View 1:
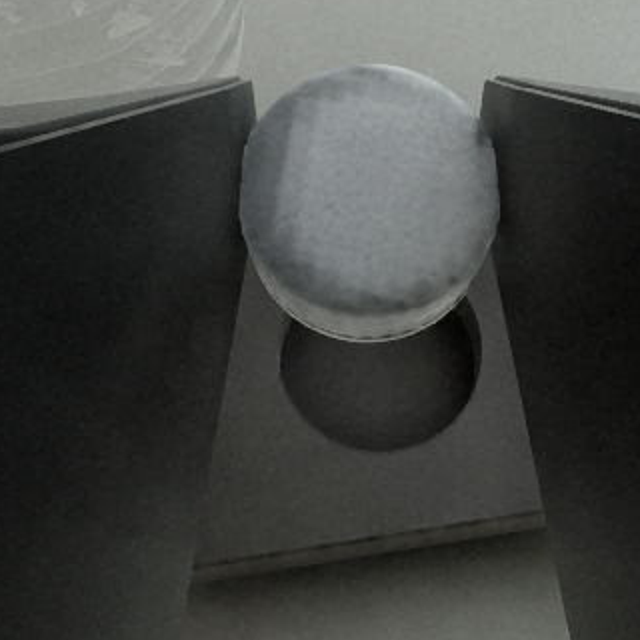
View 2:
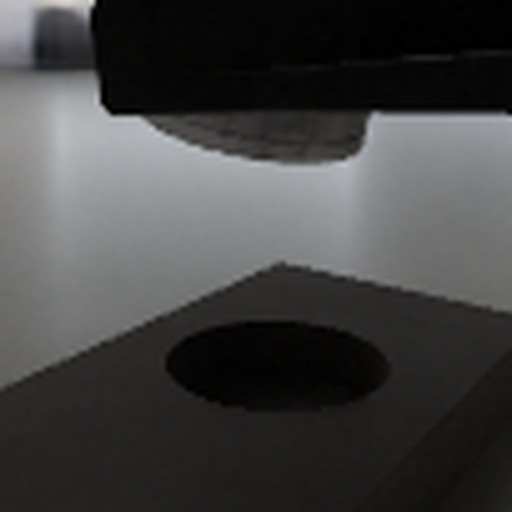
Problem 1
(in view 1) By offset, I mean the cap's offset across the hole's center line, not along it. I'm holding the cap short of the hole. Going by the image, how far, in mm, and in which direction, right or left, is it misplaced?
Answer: 2.8 mm, left
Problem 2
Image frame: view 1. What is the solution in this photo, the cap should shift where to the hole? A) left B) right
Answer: B
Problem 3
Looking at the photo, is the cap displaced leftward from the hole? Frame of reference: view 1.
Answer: Yes
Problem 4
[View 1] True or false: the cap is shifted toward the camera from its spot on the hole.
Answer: False
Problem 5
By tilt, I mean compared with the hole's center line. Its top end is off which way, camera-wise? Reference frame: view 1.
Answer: Toward the camera.
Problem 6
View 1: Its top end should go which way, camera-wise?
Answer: Away from the camera.
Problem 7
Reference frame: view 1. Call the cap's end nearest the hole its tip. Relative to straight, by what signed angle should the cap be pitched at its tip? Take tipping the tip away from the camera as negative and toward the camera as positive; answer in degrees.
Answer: +10.7°
